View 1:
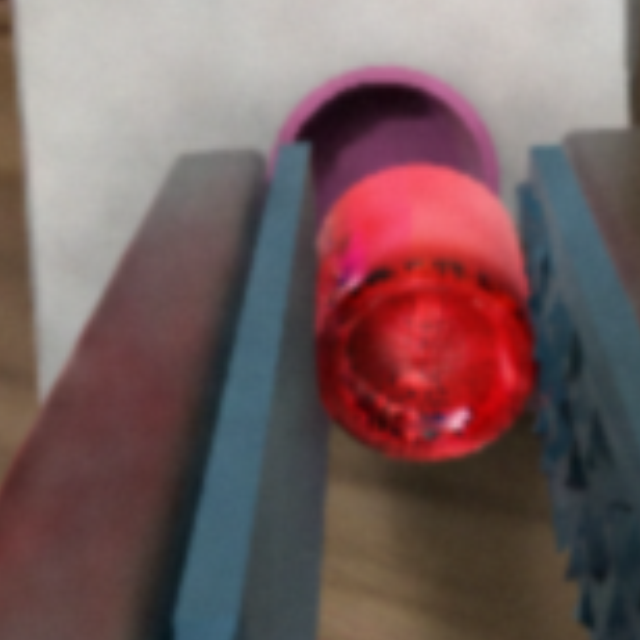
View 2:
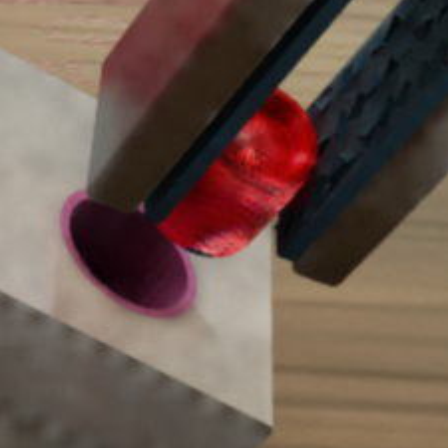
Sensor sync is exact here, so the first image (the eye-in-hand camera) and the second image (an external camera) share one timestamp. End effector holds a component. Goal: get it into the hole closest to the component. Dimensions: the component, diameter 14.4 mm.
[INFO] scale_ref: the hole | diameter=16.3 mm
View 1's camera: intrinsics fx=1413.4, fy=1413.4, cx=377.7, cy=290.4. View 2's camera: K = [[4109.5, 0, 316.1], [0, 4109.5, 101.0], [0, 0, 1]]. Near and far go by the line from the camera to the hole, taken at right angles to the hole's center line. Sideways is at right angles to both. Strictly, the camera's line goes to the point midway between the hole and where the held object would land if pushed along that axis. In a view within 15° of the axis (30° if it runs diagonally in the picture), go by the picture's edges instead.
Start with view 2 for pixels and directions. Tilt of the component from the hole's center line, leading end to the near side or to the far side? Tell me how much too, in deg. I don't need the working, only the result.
18° to the far side
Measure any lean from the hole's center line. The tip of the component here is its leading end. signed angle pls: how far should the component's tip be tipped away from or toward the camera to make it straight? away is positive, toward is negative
-18°
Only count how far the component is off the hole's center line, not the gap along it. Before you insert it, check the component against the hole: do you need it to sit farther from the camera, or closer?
Farther
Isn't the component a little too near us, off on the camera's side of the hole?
Yes
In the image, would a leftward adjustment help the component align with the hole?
Yes
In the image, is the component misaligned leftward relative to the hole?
No
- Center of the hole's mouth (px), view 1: (384, 184)
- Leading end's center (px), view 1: (417, 258)
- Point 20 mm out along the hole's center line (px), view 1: (425, 210)
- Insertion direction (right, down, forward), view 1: [-0.13, -0.16, 0.98]
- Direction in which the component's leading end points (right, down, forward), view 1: [-0.01, -0.43, 0.90]
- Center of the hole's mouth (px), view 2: (129, 252)
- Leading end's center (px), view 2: (200, 201)
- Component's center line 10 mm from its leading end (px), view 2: (239, 160)
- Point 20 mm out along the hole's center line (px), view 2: (228, 143)
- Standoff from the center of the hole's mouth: 14.0 mm
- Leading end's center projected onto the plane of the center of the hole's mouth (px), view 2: (130, 277)
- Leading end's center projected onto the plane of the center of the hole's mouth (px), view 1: (390, 234)
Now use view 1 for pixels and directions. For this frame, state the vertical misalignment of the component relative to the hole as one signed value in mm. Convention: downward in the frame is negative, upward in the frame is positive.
-4.1 mm
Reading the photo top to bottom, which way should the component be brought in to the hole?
Toward the top
